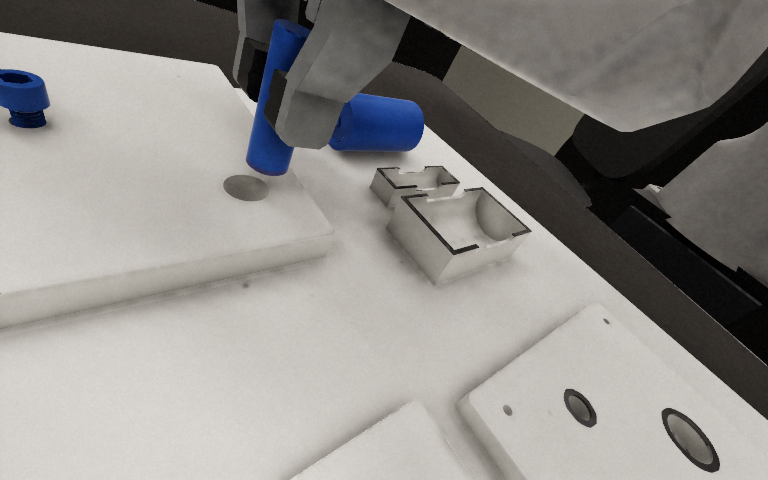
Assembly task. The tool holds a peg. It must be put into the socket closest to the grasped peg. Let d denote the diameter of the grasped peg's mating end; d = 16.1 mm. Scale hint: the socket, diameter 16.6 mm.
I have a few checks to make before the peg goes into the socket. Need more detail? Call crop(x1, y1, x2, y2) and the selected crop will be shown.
crop(150, 10, 380, 240)
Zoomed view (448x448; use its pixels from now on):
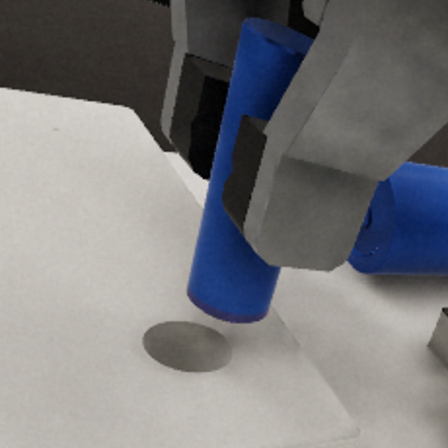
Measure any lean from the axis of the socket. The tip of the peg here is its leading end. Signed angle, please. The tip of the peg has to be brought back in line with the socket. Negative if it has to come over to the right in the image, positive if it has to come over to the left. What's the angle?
-3°
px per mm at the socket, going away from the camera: 2.9
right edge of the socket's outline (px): [233, 353]
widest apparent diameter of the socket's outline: 90 px
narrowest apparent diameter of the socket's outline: 49 px
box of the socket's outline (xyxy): [143, 320, 232, 372]
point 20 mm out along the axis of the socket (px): [201, 257]
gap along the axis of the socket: 8.0 mm
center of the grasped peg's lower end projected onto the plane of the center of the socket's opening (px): [222, 333]
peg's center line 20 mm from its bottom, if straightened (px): [243, 210]
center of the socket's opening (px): [189, 345]
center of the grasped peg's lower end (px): [227, 301]
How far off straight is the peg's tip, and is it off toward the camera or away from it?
2°, toward the camera
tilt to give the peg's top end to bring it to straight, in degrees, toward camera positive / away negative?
+2°
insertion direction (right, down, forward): [-0.35, 0.71, 0.61]
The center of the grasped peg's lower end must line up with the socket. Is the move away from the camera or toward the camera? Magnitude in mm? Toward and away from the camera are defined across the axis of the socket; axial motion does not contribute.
6.2 mm toward
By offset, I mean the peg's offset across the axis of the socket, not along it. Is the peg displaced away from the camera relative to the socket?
Yes
